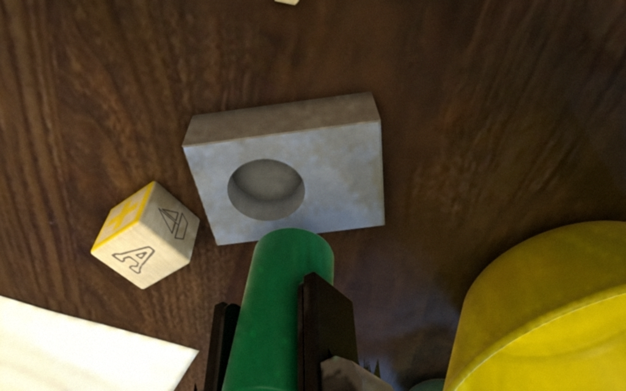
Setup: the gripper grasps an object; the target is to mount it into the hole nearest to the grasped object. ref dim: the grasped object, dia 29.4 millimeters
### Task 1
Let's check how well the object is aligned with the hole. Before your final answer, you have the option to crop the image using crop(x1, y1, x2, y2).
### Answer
crop(110, 1, 500, 391)
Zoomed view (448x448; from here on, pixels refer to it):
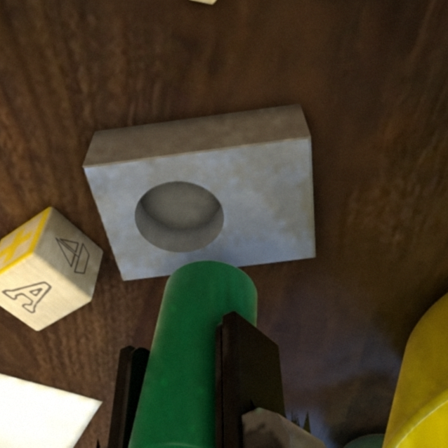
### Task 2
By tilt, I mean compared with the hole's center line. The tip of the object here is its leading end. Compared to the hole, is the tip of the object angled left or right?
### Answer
Right.
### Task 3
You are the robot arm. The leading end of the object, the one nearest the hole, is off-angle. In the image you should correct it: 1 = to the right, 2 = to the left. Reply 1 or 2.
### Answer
2
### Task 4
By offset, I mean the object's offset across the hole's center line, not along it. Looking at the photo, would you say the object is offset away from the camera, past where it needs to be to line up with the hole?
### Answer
Yes
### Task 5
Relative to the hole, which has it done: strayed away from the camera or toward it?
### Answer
away
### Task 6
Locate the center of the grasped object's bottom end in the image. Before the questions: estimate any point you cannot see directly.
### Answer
(211, 292)
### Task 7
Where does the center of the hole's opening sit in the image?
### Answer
(179, 218)
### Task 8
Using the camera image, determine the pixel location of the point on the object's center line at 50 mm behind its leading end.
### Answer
(191, 441)
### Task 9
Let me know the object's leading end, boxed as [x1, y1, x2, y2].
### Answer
[165, 258, 257, 323]
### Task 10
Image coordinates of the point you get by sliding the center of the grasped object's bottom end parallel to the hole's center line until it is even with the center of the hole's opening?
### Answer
(210, 242)
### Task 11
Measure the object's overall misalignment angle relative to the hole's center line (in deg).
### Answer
6.1 degrees
